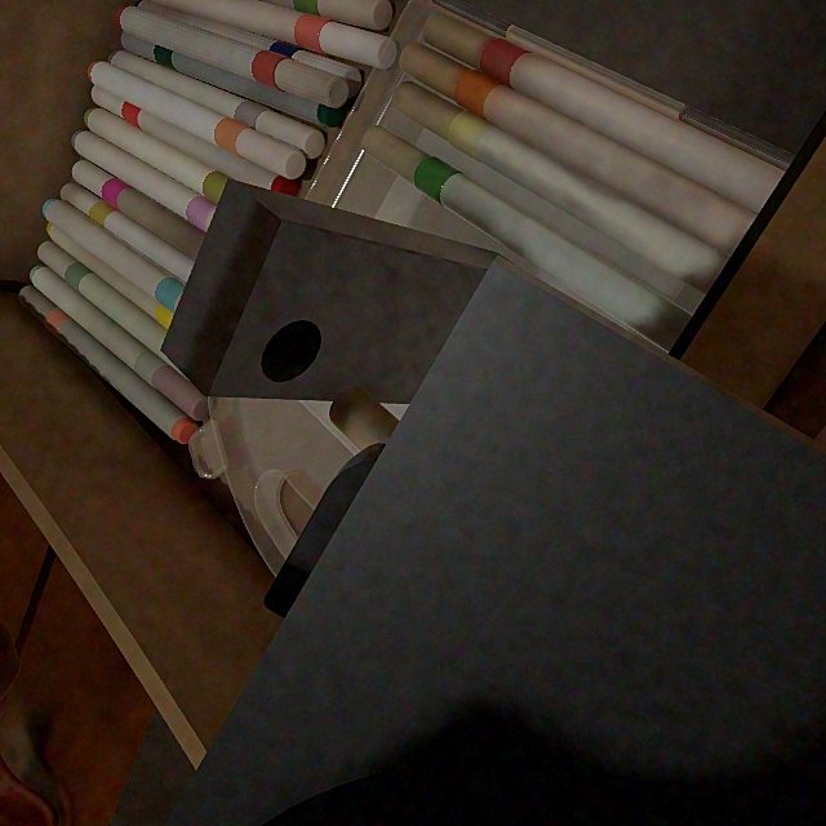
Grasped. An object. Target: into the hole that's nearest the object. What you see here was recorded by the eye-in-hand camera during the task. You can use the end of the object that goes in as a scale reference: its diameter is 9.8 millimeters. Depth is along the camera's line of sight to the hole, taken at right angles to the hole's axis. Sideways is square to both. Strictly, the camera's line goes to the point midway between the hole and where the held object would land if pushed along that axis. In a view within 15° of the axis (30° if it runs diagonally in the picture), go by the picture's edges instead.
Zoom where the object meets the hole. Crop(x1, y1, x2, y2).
crop(250, 290, 450, 490)
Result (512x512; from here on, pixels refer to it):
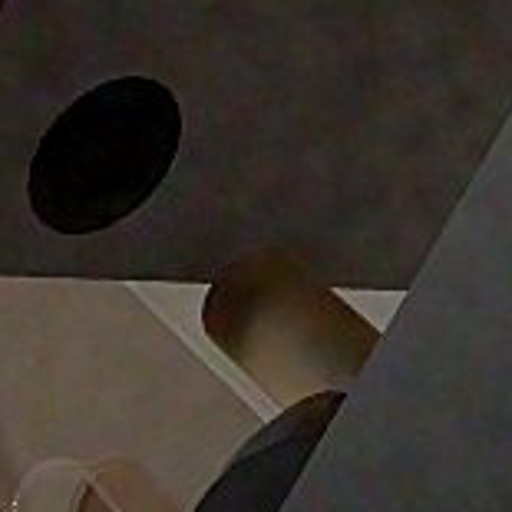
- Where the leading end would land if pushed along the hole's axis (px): (156, 212)
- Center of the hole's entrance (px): (106, 156)
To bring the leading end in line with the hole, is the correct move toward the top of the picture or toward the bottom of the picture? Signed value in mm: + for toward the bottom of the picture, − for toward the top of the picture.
-0.6
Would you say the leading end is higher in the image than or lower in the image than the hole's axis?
Lower
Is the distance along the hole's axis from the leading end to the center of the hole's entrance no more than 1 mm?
No
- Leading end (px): (244, 291)
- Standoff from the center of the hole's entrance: 12.5 mm
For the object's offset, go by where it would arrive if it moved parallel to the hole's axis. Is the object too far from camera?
Yes
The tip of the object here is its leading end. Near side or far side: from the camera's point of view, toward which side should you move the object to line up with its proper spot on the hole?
Near side
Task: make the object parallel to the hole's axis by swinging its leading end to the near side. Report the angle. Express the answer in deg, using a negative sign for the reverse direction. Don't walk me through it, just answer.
2
